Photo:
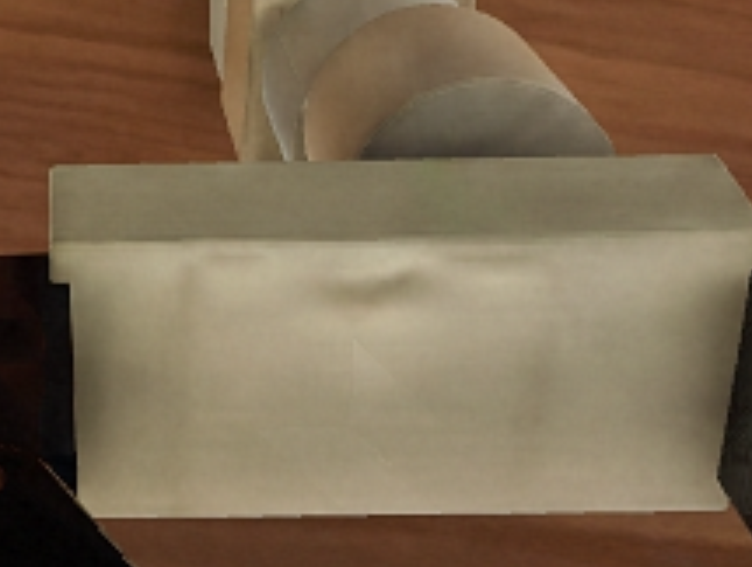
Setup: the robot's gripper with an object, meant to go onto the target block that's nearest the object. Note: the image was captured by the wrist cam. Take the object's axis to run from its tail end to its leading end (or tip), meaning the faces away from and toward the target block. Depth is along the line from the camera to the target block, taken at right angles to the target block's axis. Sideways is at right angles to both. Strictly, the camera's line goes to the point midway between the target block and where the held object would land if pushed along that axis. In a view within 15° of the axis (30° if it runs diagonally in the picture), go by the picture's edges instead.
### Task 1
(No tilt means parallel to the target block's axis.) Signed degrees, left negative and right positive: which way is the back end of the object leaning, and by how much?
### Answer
-4°
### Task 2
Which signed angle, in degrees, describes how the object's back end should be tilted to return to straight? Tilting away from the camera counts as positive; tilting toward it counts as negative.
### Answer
-6°
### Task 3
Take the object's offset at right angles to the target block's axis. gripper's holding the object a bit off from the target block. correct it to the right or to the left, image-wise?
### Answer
to the right
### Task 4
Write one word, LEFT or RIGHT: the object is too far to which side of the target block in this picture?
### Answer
LEFT
